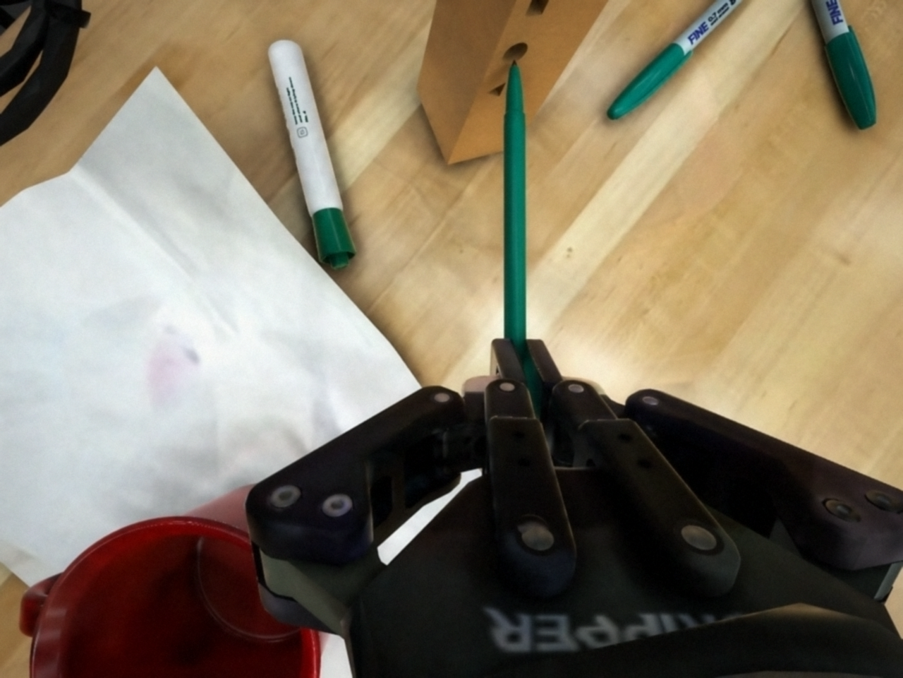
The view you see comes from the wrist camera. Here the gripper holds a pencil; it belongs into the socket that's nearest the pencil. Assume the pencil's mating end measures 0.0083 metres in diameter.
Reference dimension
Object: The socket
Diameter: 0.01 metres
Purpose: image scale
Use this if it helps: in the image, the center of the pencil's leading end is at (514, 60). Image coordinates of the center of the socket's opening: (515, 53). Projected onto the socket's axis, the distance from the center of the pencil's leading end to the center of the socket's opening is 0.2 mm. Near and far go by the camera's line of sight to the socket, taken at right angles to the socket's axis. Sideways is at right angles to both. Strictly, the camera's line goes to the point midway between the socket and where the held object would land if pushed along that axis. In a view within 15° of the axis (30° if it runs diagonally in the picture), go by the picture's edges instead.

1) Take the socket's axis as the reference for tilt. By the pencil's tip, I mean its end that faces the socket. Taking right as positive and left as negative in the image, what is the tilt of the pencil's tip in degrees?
21.0°

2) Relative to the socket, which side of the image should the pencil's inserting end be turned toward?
Left

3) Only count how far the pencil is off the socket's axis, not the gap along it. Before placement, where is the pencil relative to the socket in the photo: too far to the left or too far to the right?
It's too far to the left.

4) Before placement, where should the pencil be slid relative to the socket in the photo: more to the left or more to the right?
It should be slid more to the right.

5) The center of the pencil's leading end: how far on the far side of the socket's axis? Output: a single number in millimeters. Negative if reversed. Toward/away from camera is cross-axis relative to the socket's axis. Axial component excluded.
+3

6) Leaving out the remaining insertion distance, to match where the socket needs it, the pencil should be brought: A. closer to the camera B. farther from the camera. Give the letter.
A
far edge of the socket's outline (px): (517, 60)
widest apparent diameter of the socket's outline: 29 px
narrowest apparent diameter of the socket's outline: 15 px
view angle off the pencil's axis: 57.2 degrees
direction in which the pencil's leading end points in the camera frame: [0.00, -1.00, 0.03]
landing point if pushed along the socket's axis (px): (514, 59)
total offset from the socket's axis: 3 mm
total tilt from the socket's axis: 21.6 degrees
